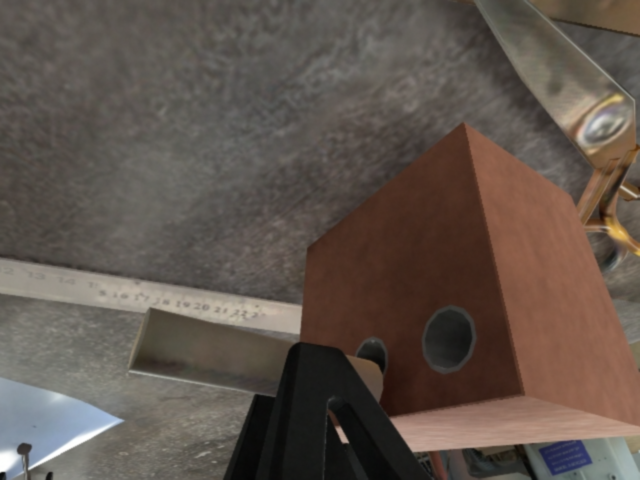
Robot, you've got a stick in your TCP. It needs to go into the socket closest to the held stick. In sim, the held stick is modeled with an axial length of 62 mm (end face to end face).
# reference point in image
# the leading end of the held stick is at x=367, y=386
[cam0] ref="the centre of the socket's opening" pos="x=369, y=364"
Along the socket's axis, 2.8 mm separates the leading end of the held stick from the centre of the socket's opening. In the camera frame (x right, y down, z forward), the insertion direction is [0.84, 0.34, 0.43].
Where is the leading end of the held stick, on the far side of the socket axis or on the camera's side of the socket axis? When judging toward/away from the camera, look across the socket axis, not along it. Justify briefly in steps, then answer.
Leading end at x=367, y=386, socket at x=369, y=364
Gap along the axis ≈ 2.8 mm
Pushed straight in, it lands at x=375, y=387
Its miss has a component of 9.9 px towards the camera
Scale that way ≈ 2.15 px/mm
Offset = 9.9 / 2.15 = 4.6 mm
So: camera's side
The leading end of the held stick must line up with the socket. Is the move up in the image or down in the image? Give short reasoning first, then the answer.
Leading end at x=367, y=386, socket at x=369, y=364
Gap along the axis ≈ 2.8 mm
Pushed straight in, it lands at x=375, y=387
Its miss has a component of 21.0 px down in the image
Scale that way ≈ 3.58 px/mm
Offset = 21.0 / 3.58 = 5.9 mm
So: up
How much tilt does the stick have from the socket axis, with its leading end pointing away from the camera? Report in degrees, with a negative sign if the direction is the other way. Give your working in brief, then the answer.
If it were straight, the stick would be seen about 52° from end-on
It's seen about 53° from end-on
Its tail end leans 53 - 52 = 1° away from the camera, so its leading end points towards the camera
So: -1
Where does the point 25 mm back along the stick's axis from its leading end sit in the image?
x=289, y=370
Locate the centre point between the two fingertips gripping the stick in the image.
x=300, y=360
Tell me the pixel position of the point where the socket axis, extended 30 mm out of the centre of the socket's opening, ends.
x=281, y=342
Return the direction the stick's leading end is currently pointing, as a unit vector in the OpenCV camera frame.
[0.85, 0.32, 0.43]
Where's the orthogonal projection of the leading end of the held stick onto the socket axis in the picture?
x=361, y=363
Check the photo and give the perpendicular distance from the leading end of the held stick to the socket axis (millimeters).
7.4
